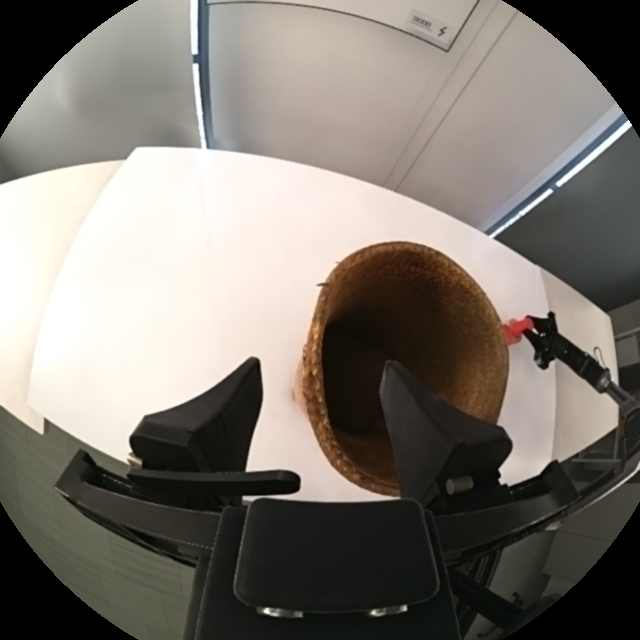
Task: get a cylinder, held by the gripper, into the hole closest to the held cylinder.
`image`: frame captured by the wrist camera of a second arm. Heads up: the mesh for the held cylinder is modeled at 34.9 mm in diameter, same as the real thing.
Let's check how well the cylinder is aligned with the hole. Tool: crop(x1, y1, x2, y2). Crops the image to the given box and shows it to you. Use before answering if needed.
crop(470, 270, 570, 370)
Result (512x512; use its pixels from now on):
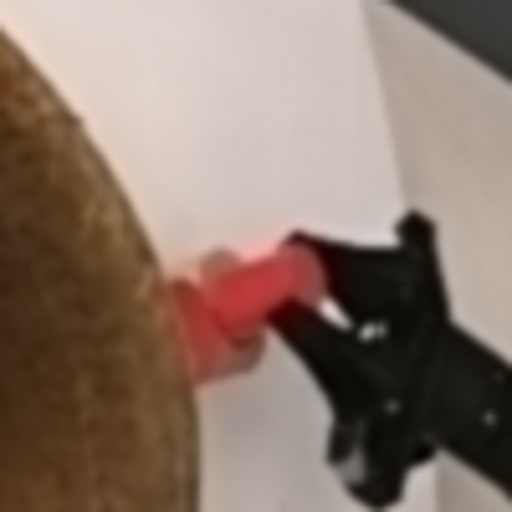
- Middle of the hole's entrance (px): [234, 309]
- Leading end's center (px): [233, 303]
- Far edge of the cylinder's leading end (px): [250, 297]
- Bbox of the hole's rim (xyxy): [212, 270, 255, 349]
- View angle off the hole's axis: 57 deg
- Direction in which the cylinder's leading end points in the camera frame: [-0.19, 0.27, 0.94]
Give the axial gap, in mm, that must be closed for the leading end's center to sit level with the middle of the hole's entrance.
Hard to tell from this far: roughly 0 to 19 mm. A closer look would settle it.
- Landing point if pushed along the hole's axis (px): [230, 304]
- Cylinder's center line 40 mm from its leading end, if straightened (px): [294, 282]
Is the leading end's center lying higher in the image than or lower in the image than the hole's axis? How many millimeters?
Can't tell exactly from this view: probably between 12 mm higher and 1 mm higher. I'd look again from closer, or from another side.
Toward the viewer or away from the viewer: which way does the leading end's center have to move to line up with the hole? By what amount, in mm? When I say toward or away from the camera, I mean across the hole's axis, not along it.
Hard to tell from this view: somewhere between 7 mm toward and 15 mm away. A closer look or another angle would help.
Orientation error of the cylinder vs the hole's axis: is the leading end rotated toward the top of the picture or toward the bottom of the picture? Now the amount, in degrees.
Up, 1 deg
